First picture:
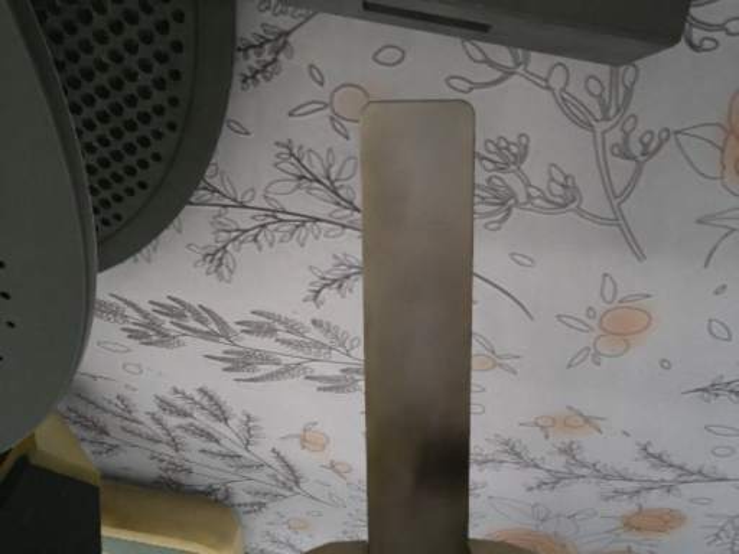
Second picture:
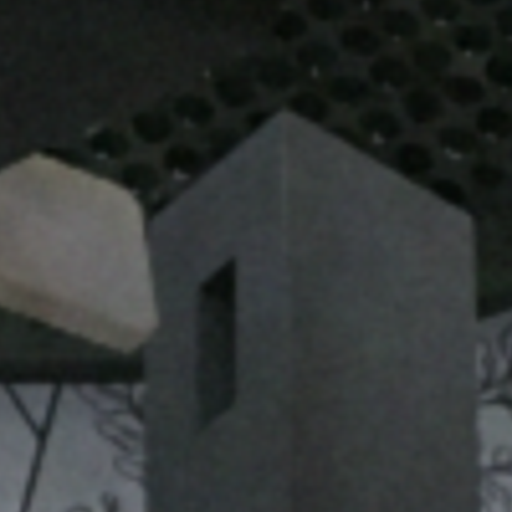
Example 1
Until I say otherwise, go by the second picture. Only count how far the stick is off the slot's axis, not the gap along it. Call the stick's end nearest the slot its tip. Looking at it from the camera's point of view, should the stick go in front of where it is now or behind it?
behind

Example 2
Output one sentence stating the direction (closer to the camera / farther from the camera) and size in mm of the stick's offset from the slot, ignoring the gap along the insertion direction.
The stick is 2 mm closer to the camera.

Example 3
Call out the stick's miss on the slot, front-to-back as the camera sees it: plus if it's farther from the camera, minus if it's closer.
-2 mm

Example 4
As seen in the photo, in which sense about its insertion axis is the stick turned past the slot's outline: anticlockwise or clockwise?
clockwise

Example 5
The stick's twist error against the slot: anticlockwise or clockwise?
The twist error is clockwise.

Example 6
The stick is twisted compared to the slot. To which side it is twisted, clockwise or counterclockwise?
Clockwise

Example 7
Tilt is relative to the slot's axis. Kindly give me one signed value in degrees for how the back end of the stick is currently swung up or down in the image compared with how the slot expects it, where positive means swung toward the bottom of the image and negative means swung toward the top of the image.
+7.0°

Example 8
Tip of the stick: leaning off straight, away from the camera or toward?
Away

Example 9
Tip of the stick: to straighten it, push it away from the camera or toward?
Toward

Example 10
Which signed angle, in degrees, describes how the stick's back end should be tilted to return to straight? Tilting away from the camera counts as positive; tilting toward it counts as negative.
+8.9°

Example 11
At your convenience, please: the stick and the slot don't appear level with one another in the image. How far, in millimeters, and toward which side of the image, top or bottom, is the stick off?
Toward the top, 2 mm

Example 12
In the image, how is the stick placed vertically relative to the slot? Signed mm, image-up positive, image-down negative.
+2 mm

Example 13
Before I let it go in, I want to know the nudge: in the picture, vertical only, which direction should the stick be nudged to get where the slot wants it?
Down
